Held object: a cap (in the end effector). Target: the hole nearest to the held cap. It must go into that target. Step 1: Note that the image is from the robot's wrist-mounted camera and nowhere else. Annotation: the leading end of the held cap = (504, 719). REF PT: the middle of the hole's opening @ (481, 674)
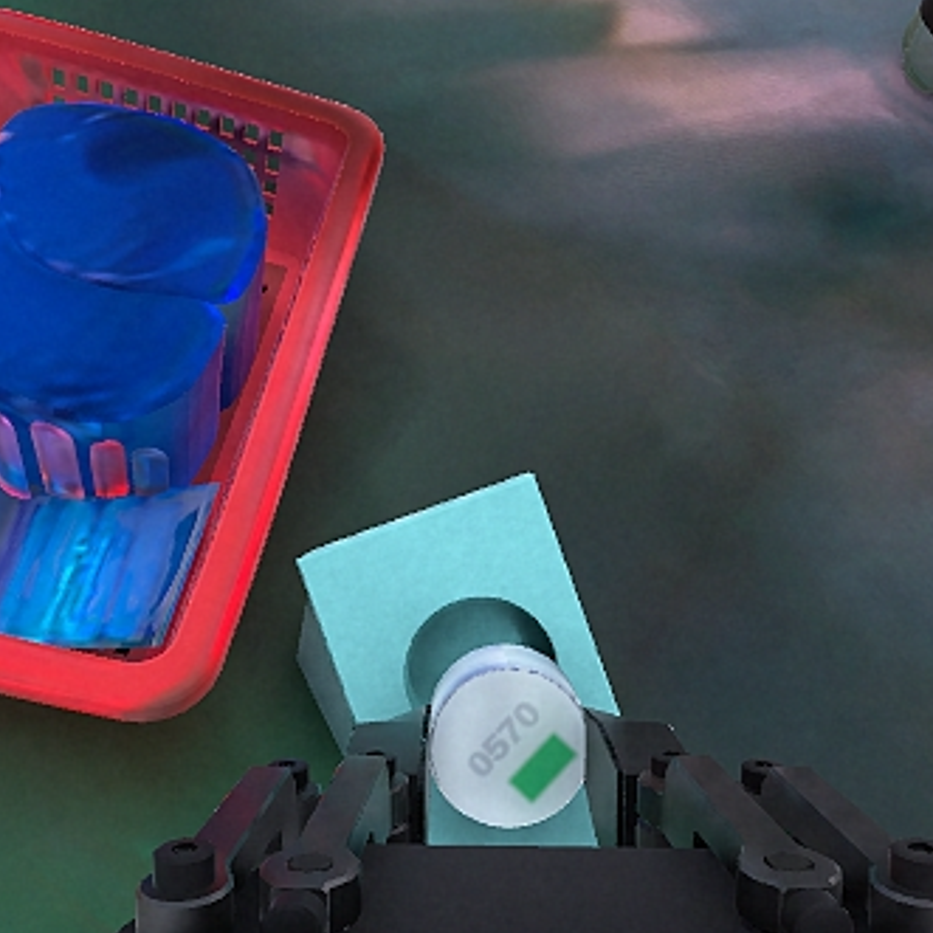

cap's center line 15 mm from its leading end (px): (507, 738)
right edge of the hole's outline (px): (559, 674)
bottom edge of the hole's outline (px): (481, 752)
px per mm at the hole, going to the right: 4.5
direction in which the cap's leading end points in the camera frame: [0.00, -0.02, 1.00]
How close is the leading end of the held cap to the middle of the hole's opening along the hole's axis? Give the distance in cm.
Unclear from nearly end-on: probably 0.70 to 3.30 cm. A side view would settle it.
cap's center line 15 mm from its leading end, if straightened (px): (505, 737)
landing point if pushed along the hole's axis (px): (503, 707)
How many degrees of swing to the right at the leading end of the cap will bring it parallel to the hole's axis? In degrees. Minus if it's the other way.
+1
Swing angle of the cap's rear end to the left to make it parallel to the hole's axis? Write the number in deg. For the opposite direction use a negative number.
+1
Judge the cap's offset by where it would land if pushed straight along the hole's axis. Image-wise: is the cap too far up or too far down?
Too far down
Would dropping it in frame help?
No
